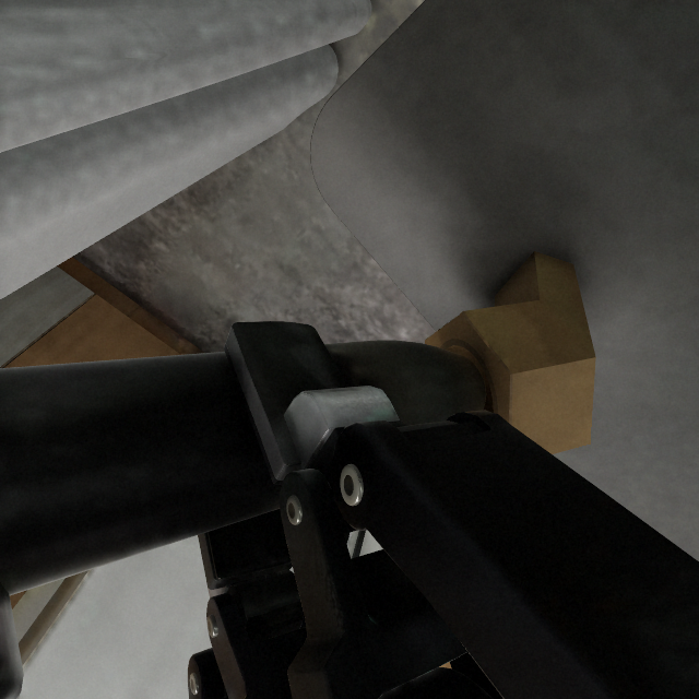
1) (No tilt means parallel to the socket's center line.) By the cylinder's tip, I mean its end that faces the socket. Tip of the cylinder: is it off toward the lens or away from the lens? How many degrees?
Away from the lens, 20°
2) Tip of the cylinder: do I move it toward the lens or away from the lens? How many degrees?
Toward the lens, 20°
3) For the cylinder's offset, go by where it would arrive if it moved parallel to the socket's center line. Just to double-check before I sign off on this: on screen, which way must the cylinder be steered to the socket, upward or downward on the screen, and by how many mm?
Downward, 2 mm
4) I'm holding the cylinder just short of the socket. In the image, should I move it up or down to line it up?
down
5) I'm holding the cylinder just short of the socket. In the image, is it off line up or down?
up
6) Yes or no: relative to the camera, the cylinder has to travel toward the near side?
No
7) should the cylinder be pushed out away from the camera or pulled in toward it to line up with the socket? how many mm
pushed out away from the camera, 8 mm
